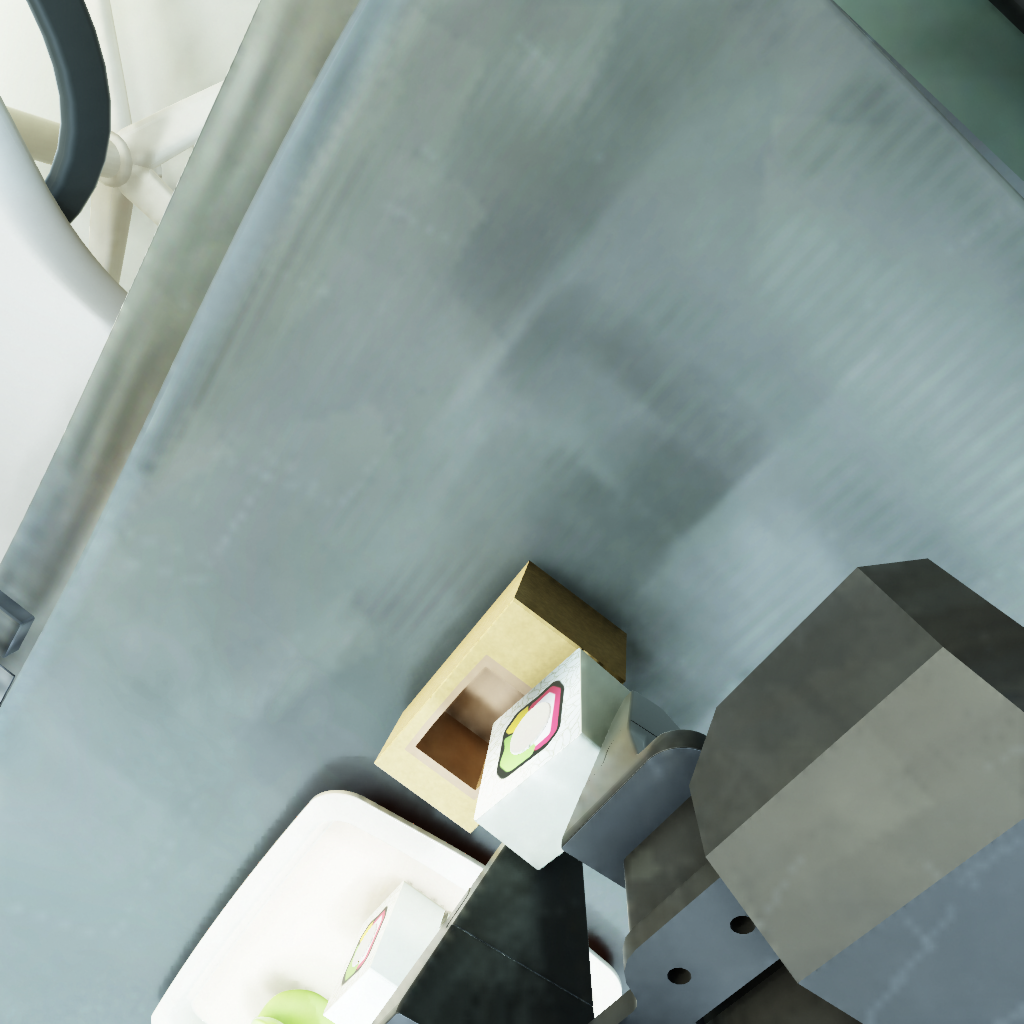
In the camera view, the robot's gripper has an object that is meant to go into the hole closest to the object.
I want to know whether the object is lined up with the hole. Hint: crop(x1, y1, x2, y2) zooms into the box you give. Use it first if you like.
crop(300, 410, 850, 960)
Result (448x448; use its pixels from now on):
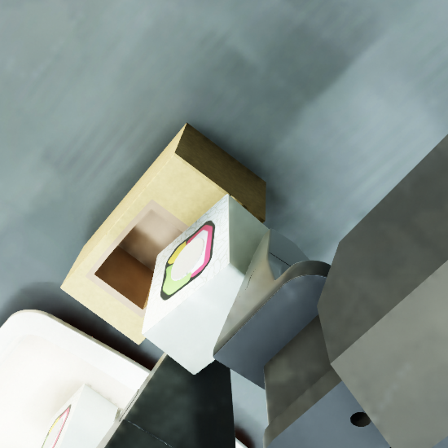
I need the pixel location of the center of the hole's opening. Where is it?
(146,261)
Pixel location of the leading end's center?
(213,242)
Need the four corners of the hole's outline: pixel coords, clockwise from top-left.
(150,208), (204,248), (143,310), (92,273)
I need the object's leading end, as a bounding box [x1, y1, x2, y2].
[157, 192, 271, 289]
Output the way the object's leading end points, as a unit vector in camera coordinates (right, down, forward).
[0.10, -0.32, 0.94]
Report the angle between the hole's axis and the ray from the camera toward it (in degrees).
41°
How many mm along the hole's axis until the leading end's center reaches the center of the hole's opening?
3.5 mm
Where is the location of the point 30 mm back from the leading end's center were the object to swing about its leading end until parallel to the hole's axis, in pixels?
(202,303)
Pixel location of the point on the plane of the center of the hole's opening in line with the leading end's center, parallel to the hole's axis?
(214,237)
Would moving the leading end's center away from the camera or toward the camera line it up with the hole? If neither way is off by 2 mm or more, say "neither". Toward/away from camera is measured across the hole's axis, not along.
away
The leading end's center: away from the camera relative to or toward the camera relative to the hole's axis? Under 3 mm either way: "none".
toward
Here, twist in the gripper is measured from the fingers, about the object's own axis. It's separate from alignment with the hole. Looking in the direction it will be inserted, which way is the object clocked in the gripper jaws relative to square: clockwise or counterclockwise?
Clockwise
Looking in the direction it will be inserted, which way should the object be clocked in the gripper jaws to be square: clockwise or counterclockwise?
Counterclockwise
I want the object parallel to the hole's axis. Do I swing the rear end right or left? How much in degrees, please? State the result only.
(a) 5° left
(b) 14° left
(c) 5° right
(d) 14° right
a
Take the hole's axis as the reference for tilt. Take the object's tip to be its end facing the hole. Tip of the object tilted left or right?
Left
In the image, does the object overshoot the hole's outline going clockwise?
Yes.
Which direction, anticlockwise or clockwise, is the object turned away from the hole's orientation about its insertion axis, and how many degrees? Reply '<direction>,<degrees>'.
clockwise,6
